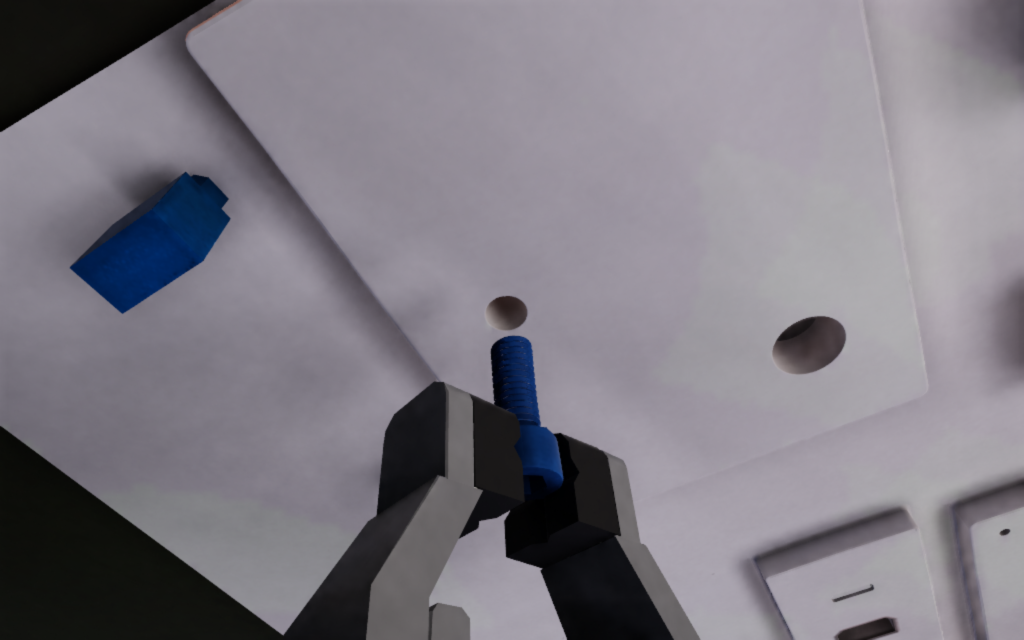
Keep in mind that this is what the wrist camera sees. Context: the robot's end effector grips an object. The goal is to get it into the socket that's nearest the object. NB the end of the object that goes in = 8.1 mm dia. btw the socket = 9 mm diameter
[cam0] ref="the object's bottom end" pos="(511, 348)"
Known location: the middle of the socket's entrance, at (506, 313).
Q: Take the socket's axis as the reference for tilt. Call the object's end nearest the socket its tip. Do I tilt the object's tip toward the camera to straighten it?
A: No.
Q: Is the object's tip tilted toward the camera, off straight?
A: Yes.
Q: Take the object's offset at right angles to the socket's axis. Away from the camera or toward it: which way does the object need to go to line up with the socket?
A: away
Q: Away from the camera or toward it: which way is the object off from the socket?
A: toward
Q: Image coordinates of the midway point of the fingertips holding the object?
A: (509, 429)
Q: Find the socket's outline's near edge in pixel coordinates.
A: (504, 296)
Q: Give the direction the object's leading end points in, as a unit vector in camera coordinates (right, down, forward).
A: [-0.08, -0.77, 0.63]
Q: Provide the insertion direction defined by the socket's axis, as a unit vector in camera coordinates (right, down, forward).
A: [-0.07, -0.57, 0.82]
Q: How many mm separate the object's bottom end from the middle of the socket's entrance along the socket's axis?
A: 21.2 mm
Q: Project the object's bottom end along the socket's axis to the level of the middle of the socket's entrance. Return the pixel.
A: (504, 288)
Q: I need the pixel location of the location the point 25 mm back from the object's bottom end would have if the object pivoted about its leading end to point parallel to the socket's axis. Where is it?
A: (521, 443)
